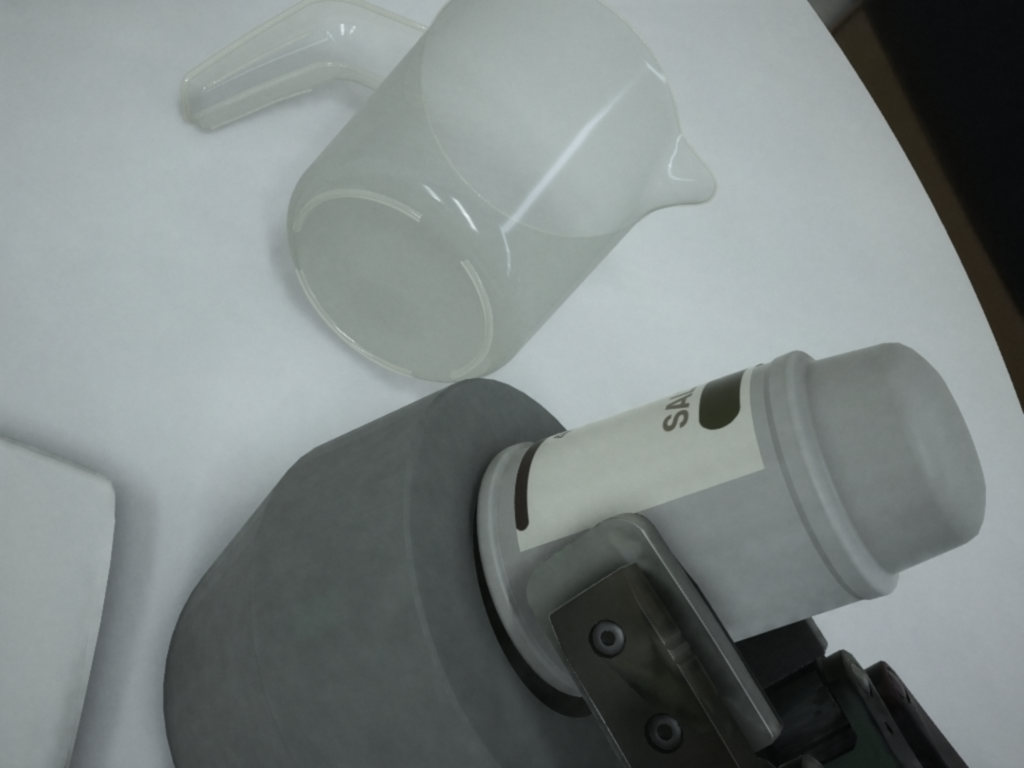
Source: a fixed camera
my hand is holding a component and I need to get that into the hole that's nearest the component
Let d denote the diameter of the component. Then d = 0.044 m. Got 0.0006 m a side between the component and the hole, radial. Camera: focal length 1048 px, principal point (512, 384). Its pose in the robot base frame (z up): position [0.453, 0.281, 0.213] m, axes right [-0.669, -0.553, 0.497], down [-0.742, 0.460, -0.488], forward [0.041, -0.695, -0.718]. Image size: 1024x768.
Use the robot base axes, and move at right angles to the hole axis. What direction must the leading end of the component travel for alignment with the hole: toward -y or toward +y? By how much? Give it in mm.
-y, 1.0 mm
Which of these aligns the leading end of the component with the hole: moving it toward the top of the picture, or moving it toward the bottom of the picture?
down
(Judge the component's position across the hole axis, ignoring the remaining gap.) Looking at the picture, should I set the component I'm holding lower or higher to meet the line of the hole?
lower
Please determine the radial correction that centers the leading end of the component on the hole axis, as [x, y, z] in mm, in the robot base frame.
[-3.2, -1.0, -1.3]
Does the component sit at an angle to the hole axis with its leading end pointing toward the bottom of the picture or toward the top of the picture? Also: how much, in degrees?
up, 1°
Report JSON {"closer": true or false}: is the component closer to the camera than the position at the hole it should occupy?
{"closer": true}
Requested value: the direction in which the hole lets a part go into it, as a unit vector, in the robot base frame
[0.29, 0.30, -0.91]
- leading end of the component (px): (549, 568)
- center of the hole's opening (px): (551, 584)
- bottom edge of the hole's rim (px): (593, 712)
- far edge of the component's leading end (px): (602, 551)
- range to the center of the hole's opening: 18.7 cm
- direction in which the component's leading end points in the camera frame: [-0.82, 0.35, 0.46]
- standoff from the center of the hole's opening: 2.0 mm
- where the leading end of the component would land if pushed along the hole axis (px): (540, 571)
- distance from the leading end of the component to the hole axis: 3.6 mm
